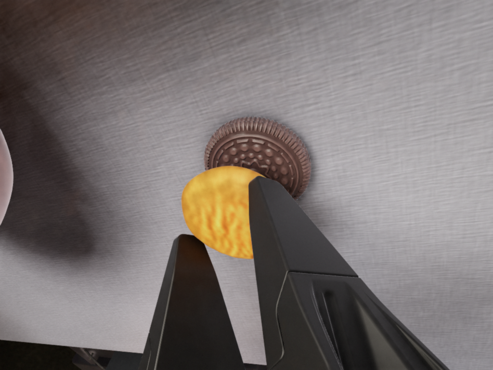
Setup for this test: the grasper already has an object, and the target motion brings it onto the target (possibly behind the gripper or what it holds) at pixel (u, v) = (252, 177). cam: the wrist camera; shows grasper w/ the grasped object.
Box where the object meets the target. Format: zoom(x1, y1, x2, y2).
zoom(130, 100, 340, 310)
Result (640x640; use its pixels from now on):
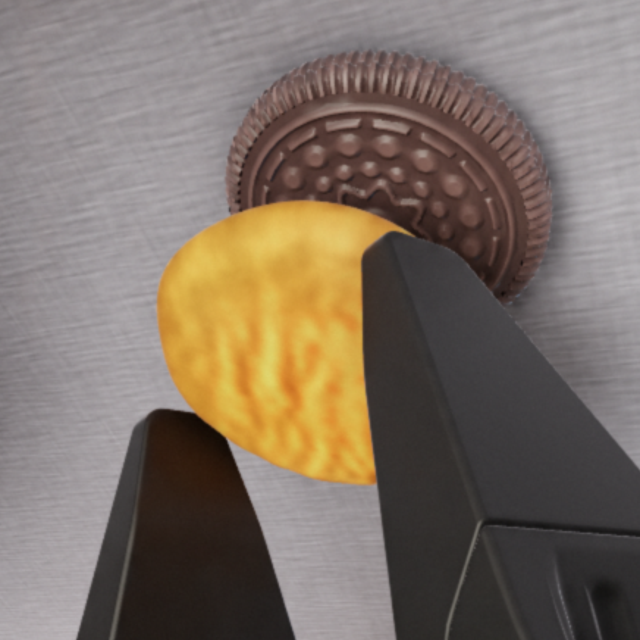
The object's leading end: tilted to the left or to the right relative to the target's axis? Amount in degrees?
Right, 1°
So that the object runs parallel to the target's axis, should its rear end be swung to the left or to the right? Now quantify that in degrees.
Right, 1°
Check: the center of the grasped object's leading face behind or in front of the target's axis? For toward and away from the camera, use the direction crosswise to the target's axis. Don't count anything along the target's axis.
Behind
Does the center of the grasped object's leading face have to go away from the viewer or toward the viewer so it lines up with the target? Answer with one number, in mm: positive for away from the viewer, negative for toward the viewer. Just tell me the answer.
-5.1
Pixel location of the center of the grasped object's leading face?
[335, 340]
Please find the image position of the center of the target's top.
[373, 235]
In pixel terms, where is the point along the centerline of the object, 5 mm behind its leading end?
[324, 369]
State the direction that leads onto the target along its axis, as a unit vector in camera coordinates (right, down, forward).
[0.23, -0.63, 0.74]
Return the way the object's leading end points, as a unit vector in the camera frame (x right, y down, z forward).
[0.26, -0.62, 0.74]
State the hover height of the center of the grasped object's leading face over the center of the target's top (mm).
15.1 mm
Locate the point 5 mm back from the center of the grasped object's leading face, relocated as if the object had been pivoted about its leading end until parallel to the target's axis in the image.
[325, 369]
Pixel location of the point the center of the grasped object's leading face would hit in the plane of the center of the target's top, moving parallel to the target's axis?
[363, 263]
